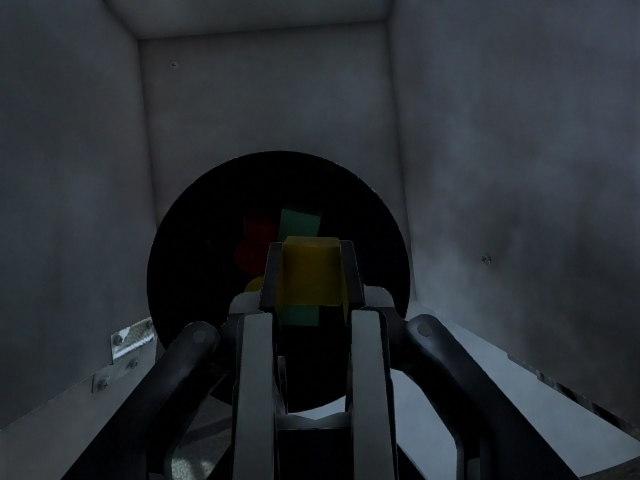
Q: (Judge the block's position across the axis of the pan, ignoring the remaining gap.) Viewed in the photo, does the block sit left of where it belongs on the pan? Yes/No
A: No

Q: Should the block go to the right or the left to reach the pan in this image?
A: The left

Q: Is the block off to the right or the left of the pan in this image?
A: The right

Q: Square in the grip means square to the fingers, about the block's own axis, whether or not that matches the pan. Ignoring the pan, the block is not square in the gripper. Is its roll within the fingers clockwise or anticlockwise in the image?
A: Clockwise

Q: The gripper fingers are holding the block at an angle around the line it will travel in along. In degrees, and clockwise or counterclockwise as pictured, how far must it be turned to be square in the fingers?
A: 4 degrees, counterclockwise

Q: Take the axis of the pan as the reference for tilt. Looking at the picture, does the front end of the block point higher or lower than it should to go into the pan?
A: higher

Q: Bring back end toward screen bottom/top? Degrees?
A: Toward screen top, 9°

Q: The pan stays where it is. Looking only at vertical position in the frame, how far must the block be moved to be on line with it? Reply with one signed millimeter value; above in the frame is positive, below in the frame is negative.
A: -13.8 mm

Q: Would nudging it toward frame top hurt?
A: Yes
